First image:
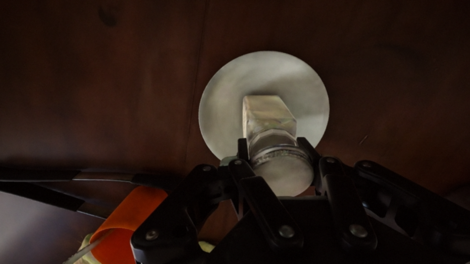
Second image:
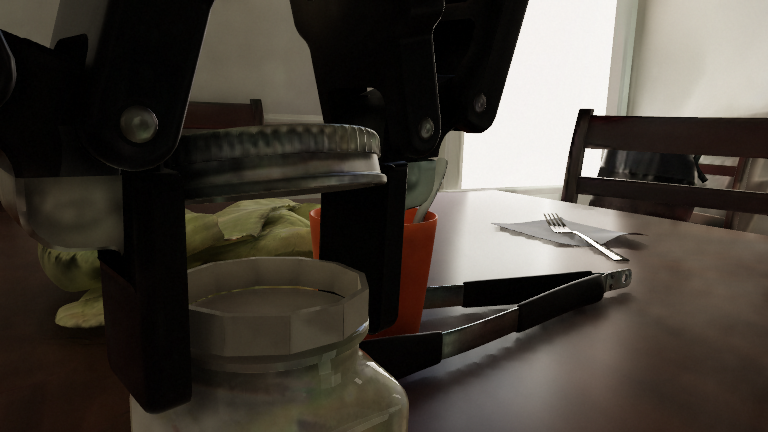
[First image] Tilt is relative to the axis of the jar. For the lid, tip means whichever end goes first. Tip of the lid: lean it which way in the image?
Left
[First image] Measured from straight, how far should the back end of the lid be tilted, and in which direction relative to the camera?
9.8°, toward the camera
